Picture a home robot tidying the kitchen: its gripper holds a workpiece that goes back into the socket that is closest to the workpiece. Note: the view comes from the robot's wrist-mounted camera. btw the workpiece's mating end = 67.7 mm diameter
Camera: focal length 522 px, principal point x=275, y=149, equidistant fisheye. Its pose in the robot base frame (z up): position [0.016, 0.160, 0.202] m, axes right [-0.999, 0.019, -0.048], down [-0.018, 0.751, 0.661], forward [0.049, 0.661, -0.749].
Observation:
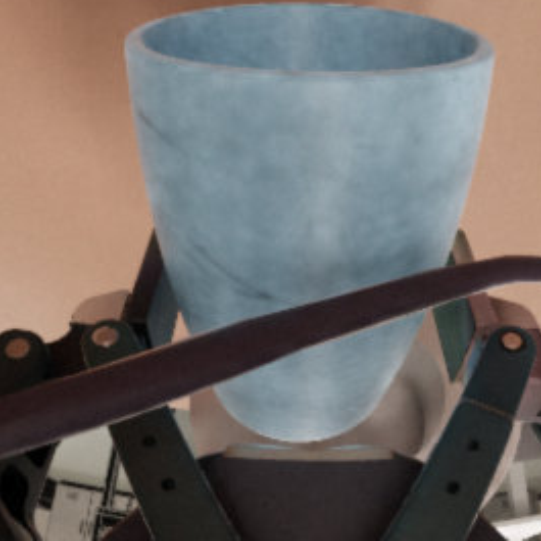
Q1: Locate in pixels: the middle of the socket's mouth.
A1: x=361, y=391

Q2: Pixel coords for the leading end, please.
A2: x=299, y=376

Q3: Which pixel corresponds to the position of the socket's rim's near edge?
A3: x=346, y=472

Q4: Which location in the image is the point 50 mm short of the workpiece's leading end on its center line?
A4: x=304, y=247

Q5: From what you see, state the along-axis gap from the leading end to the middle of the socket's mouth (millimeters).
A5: 49 mm

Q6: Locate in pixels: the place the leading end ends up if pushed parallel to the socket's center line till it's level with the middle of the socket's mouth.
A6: x=296, y=424

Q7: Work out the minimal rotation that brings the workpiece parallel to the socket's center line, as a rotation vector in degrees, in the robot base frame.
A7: [-18, 0, 0]

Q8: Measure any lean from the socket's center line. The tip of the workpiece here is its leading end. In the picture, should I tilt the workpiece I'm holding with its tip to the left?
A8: Yes

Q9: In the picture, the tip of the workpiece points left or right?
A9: right

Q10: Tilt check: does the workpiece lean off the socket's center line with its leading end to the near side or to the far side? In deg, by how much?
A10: near side, 17°

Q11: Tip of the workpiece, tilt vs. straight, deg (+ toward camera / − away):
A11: 17°

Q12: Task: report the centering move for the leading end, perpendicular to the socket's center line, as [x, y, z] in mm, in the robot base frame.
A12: [-25.9, 0.0, -14.9]

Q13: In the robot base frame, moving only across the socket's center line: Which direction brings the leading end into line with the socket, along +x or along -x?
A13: -x

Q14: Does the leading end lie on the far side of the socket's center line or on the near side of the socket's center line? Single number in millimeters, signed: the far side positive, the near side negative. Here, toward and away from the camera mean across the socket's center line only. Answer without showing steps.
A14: -19

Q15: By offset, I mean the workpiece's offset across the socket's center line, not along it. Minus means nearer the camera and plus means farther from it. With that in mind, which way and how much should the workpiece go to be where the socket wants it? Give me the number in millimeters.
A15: +19 mm
